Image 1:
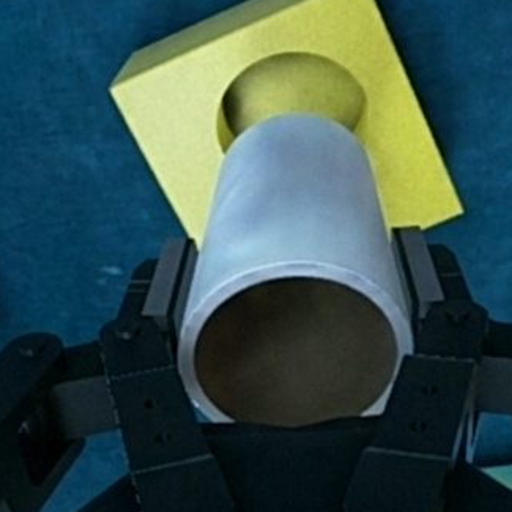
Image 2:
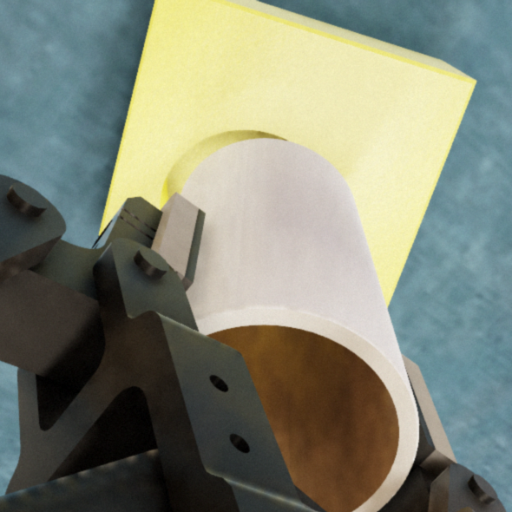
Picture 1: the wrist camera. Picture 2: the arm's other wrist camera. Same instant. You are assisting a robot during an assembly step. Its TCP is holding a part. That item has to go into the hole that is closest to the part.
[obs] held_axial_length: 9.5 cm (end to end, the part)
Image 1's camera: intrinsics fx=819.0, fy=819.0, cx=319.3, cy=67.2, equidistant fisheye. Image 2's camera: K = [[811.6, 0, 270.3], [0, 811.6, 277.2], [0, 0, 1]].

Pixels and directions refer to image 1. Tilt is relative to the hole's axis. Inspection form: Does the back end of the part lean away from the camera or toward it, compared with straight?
The back end leans 2° toward the camera.
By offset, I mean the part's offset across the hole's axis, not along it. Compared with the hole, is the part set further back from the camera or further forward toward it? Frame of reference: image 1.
Further back
